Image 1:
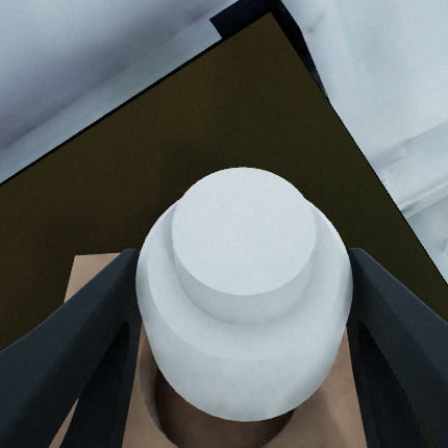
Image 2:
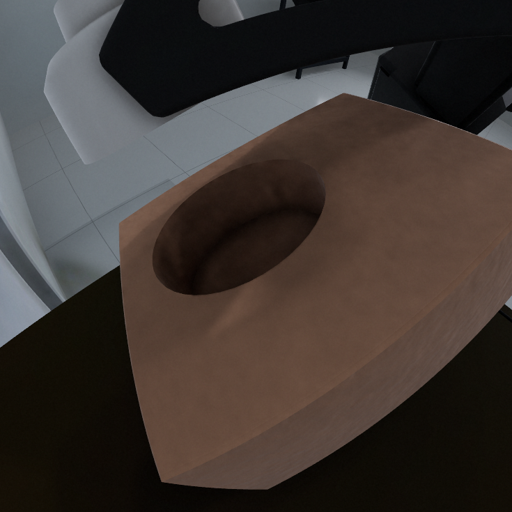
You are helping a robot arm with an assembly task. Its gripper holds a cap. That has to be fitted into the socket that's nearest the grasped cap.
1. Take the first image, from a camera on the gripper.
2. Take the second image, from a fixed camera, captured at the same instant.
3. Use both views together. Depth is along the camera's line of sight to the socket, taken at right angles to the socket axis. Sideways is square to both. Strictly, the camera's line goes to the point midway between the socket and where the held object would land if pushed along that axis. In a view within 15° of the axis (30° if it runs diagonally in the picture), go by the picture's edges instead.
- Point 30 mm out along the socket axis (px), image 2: (174, 111)
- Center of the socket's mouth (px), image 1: (221, 355)
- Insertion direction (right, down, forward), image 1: [0.08, 0.69, 0.72]
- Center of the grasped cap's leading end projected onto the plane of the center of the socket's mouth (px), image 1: (250, 354)
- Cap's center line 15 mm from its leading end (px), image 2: (141, 48)
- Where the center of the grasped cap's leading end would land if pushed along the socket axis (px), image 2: (223, 201)
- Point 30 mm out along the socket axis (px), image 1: (209, 309)

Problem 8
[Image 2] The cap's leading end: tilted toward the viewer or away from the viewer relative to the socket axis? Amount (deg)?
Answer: 3° toward

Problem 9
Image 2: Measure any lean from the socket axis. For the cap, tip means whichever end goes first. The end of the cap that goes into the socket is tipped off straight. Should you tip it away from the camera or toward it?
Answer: away

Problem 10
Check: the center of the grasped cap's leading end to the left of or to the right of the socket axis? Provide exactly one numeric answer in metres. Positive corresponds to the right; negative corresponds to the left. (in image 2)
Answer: -0.0002
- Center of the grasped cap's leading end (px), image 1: (243, 306)
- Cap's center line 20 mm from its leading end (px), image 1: (242, 262)
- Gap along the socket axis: 0.0304 m
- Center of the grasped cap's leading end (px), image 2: (169, 104)
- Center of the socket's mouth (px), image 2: (232, 215)

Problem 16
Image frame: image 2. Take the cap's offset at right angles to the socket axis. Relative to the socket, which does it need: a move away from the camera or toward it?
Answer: toward

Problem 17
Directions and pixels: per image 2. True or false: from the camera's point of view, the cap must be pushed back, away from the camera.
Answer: False

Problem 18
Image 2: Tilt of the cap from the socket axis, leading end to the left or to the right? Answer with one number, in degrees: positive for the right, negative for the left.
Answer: 0
